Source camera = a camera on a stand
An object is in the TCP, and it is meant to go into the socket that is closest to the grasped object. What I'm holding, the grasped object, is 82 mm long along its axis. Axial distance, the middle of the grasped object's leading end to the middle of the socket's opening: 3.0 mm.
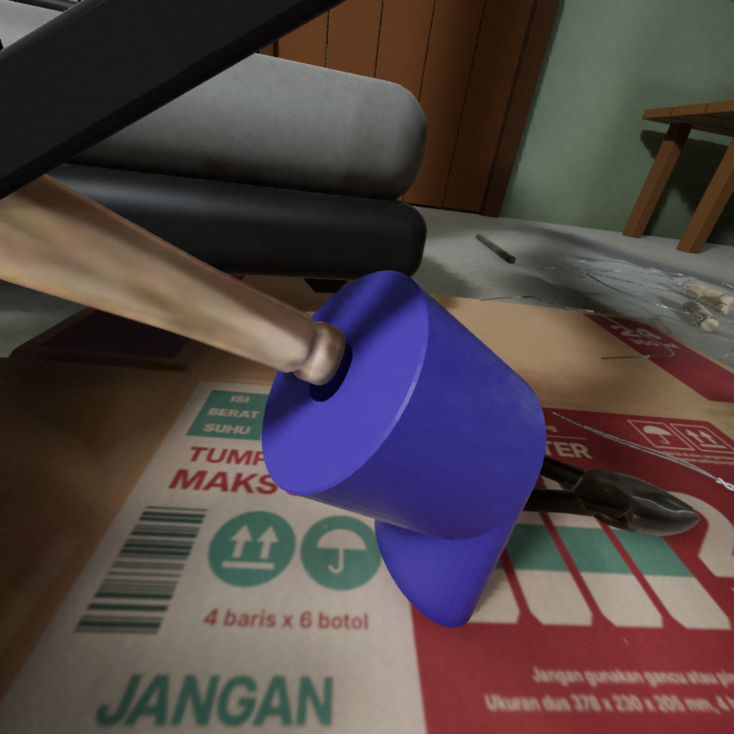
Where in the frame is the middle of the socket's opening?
(330, 371)
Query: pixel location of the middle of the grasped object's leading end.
(327, 356)
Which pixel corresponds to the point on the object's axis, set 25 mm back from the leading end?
(232, 316)
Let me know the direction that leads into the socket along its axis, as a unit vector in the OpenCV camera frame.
[0.70, 0.44, 0.56]
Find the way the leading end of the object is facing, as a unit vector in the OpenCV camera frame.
[0.71, 0.31, 0.63]
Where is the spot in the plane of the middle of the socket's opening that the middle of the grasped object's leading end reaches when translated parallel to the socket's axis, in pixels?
(336, 362)
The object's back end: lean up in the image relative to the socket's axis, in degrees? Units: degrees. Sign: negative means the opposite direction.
-6.5
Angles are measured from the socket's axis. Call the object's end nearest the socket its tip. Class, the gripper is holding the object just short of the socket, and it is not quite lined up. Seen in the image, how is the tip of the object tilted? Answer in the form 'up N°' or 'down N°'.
up 6.5°
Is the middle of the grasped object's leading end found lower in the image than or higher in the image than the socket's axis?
higher
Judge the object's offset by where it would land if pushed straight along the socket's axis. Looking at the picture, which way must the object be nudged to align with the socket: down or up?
Down
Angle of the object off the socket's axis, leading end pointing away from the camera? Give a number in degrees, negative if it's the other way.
+4.8
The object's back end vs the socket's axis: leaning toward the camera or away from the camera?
toward
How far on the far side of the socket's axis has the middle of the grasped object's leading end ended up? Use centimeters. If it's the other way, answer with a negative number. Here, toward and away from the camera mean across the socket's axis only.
-0.05
